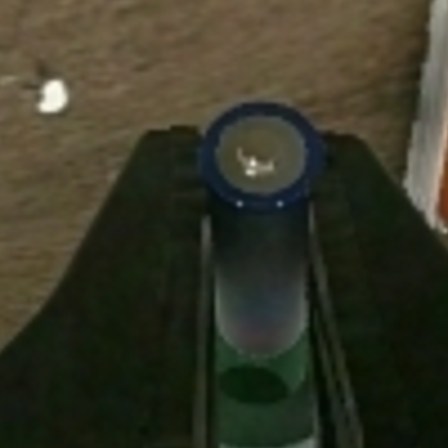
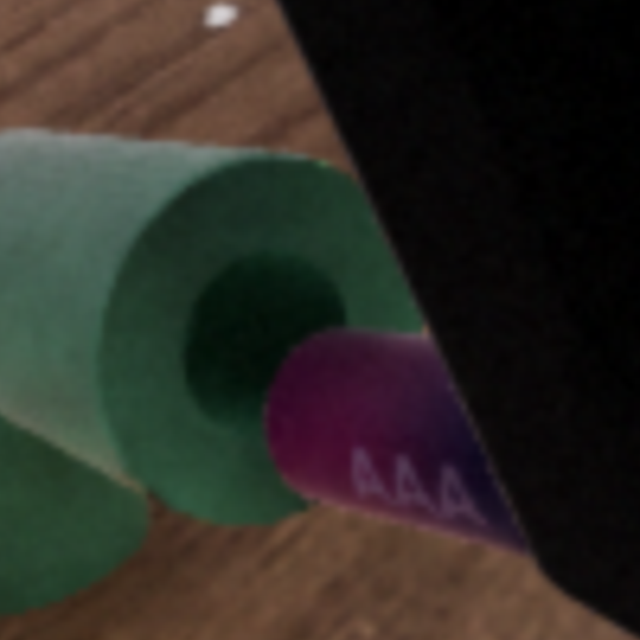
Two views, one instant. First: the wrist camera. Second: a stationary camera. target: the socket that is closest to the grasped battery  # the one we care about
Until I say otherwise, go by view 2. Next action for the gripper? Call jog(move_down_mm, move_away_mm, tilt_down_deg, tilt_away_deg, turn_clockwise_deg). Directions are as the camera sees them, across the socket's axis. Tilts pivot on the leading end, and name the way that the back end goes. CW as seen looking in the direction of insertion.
jog(-2.7, -1.9, 7, 0, 0)
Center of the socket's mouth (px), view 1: x=257, y=360
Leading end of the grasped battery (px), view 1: x=262, y=317
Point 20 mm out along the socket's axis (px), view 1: x=271, y=292
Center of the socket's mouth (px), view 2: x=266, y=344
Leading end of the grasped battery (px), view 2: x=330, y=414
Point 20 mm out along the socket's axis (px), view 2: x=507, y=419
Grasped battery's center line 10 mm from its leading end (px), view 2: x=457, y=436
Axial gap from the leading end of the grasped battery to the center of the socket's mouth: 5.4 mm
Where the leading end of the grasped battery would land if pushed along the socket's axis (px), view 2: x=276, y=395
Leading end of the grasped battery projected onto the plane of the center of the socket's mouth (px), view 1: x=258, y=334
